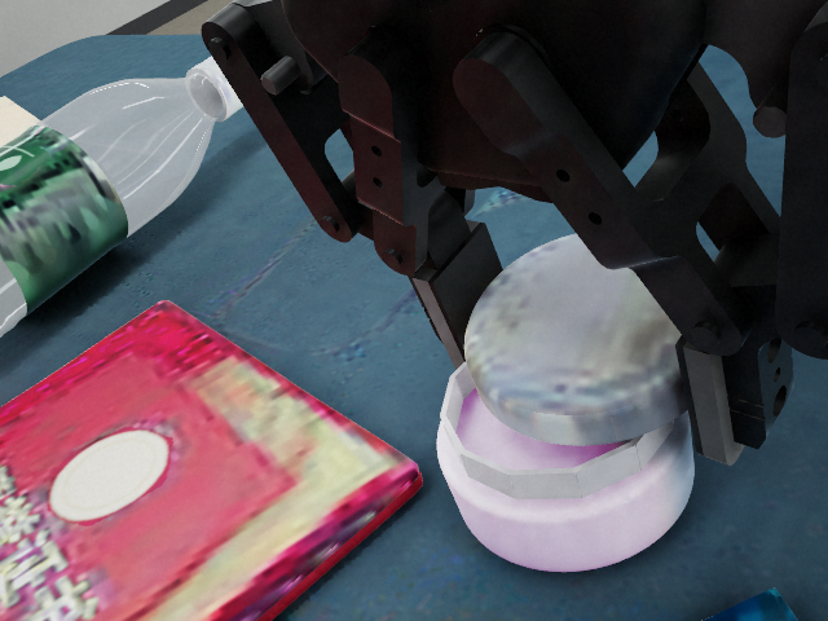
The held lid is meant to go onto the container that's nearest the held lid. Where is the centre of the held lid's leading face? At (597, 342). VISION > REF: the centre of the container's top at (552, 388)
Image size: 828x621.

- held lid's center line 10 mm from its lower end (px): (587, 312)
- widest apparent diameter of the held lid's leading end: 264 px
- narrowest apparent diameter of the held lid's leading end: 185 px
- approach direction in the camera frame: [0.28, 0.78, 0.56]
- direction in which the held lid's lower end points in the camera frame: [0.34, 0.71, 0.62]
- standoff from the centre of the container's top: 0.5 cm
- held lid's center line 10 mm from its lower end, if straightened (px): (589, 308)
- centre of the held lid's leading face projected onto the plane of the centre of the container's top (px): (601, 360)
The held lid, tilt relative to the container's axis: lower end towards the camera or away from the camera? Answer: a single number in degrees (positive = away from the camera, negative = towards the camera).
+5
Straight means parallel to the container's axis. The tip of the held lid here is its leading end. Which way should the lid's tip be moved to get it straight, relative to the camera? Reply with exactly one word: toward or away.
toward
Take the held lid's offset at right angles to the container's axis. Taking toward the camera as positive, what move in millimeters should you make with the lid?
6 mm
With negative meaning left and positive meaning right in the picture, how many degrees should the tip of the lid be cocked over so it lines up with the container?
-4°
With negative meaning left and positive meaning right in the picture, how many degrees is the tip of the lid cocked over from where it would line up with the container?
4°
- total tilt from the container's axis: 6 degrees
